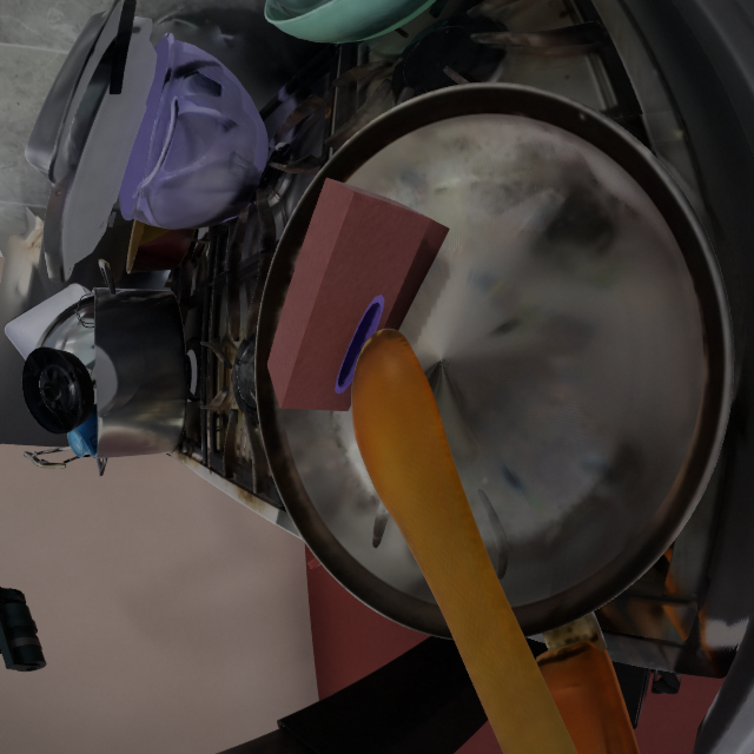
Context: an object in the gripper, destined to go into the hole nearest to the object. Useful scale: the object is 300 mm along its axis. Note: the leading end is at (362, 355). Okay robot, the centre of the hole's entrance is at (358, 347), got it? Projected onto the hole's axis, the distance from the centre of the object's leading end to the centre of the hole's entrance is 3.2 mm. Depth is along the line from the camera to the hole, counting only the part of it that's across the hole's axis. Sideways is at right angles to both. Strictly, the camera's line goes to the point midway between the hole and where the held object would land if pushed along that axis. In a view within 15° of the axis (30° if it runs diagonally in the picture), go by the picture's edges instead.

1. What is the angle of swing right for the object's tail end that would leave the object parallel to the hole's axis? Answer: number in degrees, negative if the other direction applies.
5
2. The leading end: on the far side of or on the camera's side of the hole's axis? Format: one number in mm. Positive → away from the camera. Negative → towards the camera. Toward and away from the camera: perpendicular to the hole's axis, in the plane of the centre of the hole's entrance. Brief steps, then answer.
Leading end at (362, 355), hole at (358, 347)
Gap along the axis ≈ 3.2 mm
Pushed straight in, it lands at (359, 350)
Its miss has a component of 3.2 px away from the camera
Scale that way ≈ 1.87 px/mm
Offset = 3.2 / 1.87 = 1.7 mm
=> 1.7
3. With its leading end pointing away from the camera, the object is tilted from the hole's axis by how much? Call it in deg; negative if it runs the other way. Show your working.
Leading end at (362, 355)
50 mm back along its center line: (397, 435)
If it were straight, that would be at (418, 440)
The difference has a component of 13.7 px towards the camera
At about 1.85 px/mm, that's 13.7 / 1.85 = 7.4 mm
Its tail end leans asin(7.4 / 50) = 9° that way, so its leading end points away from the camera
=> 9
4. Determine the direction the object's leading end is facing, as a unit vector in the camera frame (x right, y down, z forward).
[-0.25, -0.54, 0.81]
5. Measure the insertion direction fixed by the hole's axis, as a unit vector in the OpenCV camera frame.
[-0.38, -0.58, 0.72]
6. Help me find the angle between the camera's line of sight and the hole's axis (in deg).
39
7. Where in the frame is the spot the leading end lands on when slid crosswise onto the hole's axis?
(361, 351)
